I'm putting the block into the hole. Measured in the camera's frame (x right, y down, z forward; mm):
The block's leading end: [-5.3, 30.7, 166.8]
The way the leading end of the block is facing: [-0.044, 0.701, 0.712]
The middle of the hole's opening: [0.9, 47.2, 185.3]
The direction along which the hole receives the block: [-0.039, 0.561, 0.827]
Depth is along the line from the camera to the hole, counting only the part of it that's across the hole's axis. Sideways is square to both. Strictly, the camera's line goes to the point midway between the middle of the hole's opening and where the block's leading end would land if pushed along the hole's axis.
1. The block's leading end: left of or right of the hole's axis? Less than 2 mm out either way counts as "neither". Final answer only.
Left
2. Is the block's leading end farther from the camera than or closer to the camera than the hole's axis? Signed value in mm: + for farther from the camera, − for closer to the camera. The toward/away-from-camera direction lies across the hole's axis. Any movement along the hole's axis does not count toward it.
3
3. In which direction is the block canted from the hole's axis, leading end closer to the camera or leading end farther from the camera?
Closer
